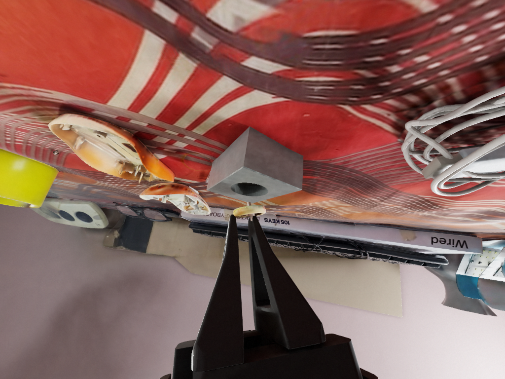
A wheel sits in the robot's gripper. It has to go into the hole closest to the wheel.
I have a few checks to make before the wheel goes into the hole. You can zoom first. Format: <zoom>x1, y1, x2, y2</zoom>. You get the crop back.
<zoom>190, 160, 290, 260</zoom>
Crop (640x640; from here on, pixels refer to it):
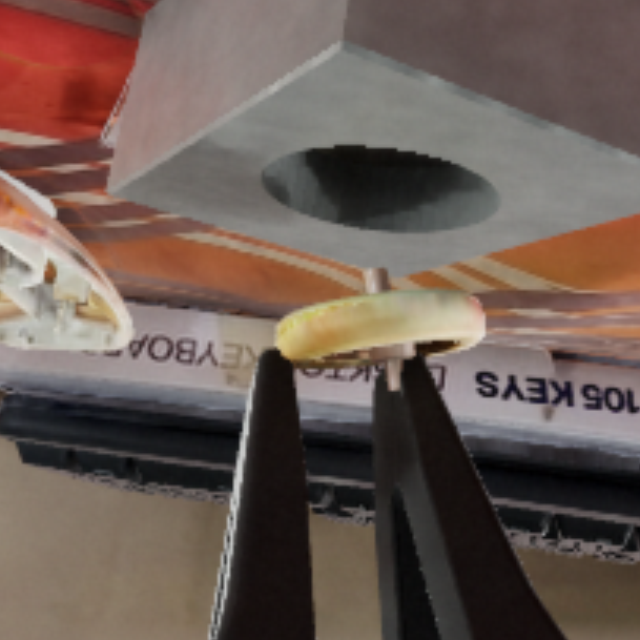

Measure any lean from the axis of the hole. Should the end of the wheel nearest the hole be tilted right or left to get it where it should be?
right

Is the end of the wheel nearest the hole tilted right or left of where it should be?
left

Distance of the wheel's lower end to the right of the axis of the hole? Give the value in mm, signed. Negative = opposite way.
+0.8

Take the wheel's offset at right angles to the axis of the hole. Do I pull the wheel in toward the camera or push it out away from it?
Pull it in toward the camera, 8.6 mm.

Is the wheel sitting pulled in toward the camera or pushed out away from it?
Pushed out away from the camera, 8.6 mm.

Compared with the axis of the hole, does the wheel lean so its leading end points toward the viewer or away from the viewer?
toward

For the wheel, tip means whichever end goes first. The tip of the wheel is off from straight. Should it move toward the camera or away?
away
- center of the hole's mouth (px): (379, 193)
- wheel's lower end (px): (375, 270)
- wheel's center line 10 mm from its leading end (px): (385, 355)
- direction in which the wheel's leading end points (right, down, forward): [-0.12, -0.96, 0.24]
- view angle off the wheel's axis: 80.1°
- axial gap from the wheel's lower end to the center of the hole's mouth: 6.5 mm
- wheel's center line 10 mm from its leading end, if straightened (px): (363, 353)
